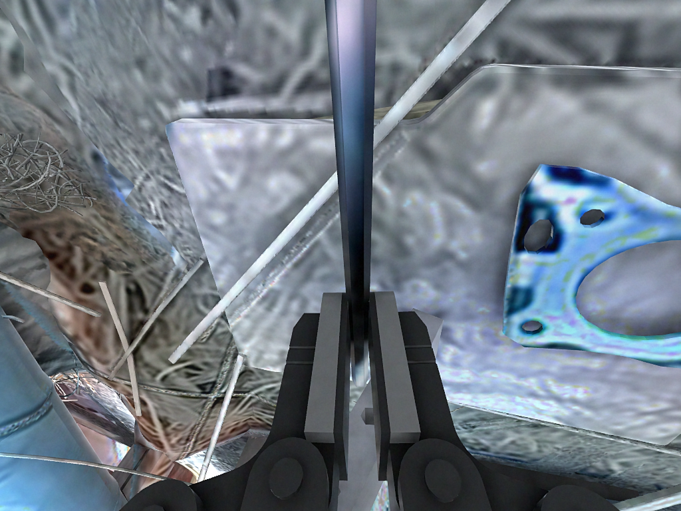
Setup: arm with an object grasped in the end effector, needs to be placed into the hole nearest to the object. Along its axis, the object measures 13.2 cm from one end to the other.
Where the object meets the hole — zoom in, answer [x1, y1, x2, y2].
[290, 330, 430, 470]
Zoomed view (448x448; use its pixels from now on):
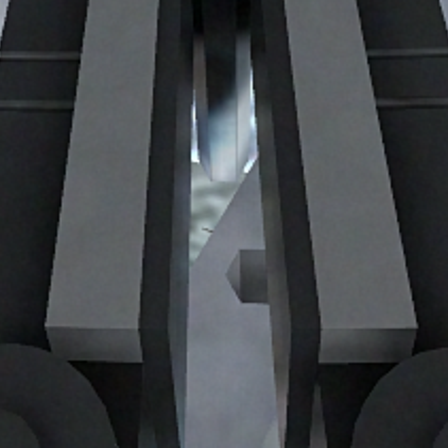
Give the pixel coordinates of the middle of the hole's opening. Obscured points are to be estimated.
x=255, y=275
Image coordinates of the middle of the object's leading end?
x=223, y=159
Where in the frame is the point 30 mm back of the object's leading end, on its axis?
x=220, y=37
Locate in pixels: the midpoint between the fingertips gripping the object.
x=220, y=13
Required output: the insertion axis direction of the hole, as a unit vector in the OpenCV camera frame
[0.06, 0.80, 0.60]
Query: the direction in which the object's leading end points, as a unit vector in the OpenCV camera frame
[0.06, 0.69, 0.73]
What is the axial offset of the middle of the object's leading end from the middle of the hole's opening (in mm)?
12.9 mm
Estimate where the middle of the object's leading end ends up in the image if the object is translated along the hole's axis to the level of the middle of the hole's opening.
x=225, y=216
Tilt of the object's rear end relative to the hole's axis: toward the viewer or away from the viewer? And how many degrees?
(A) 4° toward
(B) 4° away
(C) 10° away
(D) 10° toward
D
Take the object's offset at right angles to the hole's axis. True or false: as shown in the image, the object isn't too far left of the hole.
False
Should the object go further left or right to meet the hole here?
right
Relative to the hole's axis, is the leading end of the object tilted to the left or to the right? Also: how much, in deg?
Left, 1°
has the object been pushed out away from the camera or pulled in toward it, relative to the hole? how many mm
pushed out away from the camera, 7.3 mm
